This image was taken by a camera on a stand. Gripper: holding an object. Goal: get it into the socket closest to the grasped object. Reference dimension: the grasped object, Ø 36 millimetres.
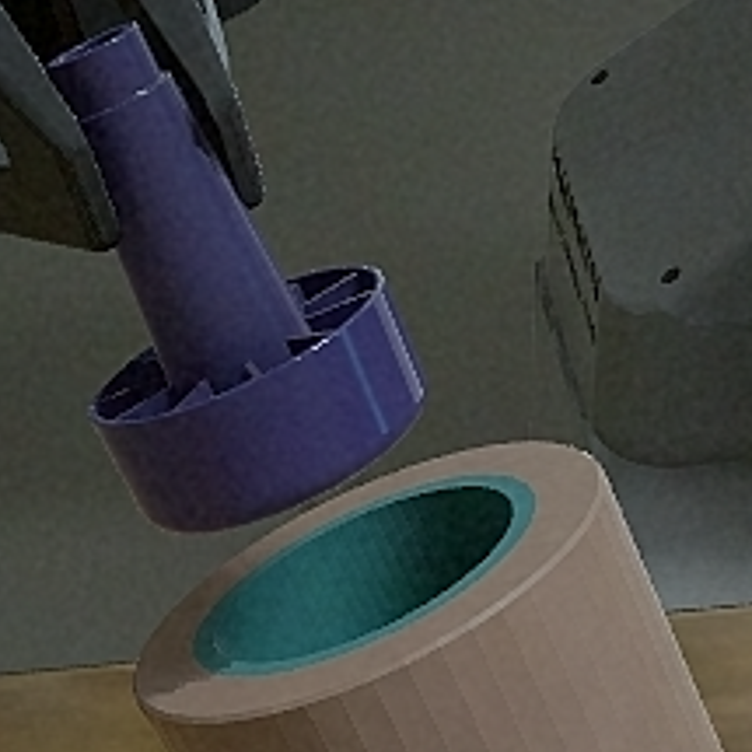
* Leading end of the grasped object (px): (291, 463)
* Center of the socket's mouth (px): (361, 571)
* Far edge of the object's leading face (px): (273, 424)
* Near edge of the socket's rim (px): (388, 624)
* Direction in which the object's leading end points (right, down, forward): [0.40, 0.80, 0.44]

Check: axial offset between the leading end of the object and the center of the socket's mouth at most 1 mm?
No
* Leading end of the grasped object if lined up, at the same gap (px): (303, 451)
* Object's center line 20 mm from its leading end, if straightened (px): (213, 305)
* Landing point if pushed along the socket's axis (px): (351, 584)

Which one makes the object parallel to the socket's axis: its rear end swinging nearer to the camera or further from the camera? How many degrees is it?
1 degree further

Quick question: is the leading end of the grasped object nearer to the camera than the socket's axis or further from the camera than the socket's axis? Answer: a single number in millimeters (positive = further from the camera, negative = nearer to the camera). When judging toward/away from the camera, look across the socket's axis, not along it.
-2.2

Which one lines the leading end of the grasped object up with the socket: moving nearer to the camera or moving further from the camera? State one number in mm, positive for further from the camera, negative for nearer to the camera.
+2.2
